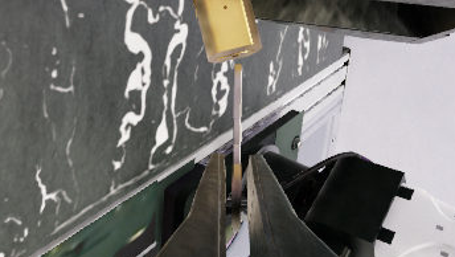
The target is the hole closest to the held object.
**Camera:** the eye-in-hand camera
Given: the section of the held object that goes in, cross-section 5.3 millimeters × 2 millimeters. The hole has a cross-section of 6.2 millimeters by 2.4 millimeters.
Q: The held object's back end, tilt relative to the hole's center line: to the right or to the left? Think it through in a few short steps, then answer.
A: Leading end at (238, 64)
30 mm back along its center line: (236, 182)
If it were straight, that would be at (266, 177)
The difference has a component of 29.9 px to the left
At about 3.91 px/mm, that's 29.9 / 3.91 = 7.6 mm
Its back end leans asin(7.6 / 30) = 15° that way, so its leading end points to the right
So: Left
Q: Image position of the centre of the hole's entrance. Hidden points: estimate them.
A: (235, 55)
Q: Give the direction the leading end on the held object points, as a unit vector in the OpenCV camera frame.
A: [0.01, -0.99, 0.17]
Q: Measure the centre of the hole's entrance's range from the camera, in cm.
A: 14.9 cm
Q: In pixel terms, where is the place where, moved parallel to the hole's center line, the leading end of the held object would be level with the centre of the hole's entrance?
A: (235, 53)
